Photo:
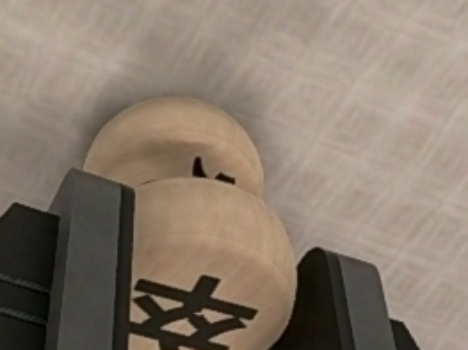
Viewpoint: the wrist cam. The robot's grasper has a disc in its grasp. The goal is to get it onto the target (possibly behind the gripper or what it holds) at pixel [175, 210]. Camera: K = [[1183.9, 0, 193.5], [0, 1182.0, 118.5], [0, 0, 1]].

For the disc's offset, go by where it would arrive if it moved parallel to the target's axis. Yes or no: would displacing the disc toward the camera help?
No
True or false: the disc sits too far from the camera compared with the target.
False
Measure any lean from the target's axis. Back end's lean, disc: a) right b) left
b
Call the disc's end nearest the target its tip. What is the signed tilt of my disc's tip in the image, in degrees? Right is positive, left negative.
6°
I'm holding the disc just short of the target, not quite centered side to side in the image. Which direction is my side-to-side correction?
Leftward.
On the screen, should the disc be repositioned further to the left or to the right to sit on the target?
It should be repositioned further to the left.
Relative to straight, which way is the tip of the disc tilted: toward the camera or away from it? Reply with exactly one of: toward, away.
toward
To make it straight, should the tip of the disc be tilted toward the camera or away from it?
The tip should be tilted 8° away from the camera.
